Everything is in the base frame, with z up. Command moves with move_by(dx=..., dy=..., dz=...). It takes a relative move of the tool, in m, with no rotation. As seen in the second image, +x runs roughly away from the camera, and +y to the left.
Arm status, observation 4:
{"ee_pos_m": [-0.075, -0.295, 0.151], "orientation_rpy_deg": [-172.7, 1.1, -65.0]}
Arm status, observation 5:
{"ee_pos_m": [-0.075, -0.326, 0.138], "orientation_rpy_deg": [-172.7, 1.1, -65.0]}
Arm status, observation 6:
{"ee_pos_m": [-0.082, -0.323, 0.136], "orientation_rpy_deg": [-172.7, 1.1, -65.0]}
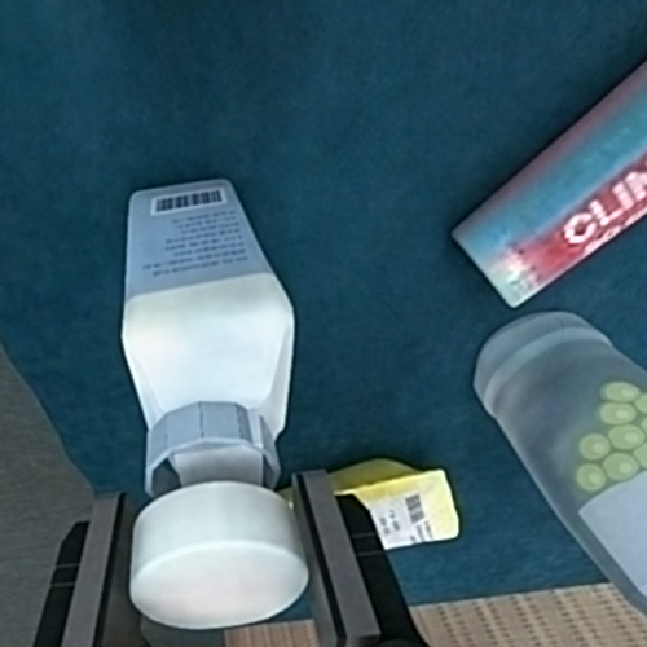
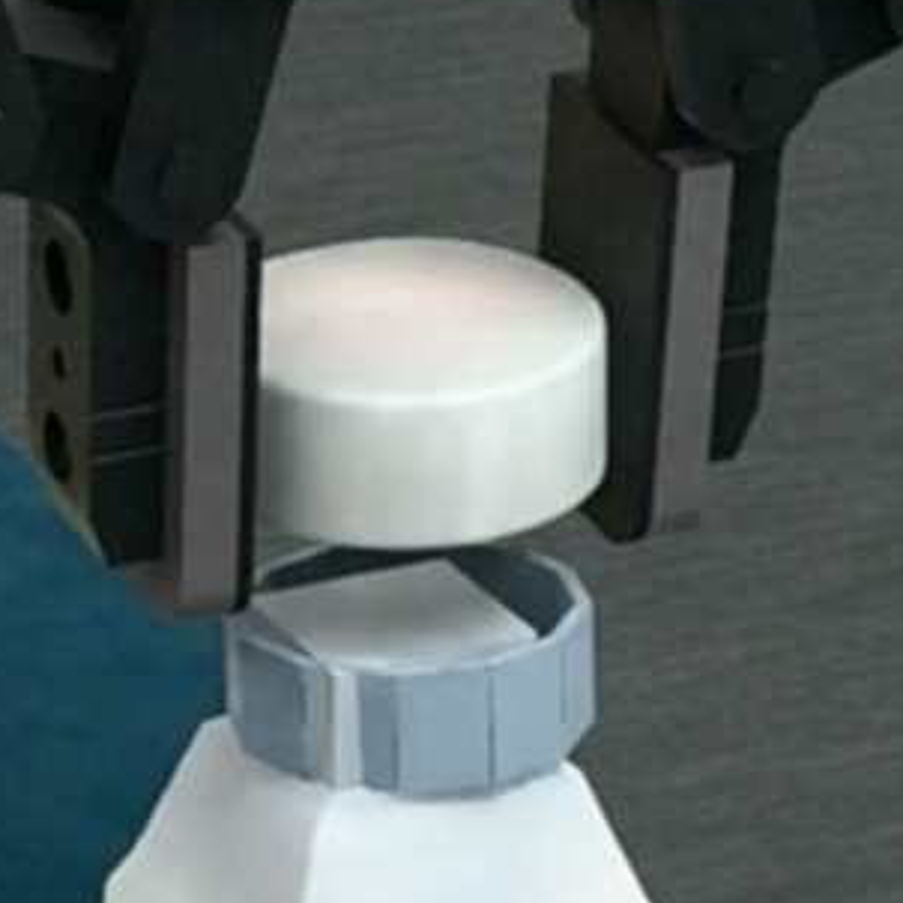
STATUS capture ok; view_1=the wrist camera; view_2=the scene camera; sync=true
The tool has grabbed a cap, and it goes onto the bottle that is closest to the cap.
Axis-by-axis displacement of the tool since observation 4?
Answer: [-0.007, -0.028, -0.015]

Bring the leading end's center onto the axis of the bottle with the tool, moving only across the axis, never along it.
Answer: move_by(dx=-0.002, dy=0.000, dz=0.000)

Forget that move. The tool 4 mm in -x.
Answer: move_by(dx=-0.004, dy=0.000, dz=0.000)

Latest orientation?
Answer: [-172.7, 1.1, -65.0]
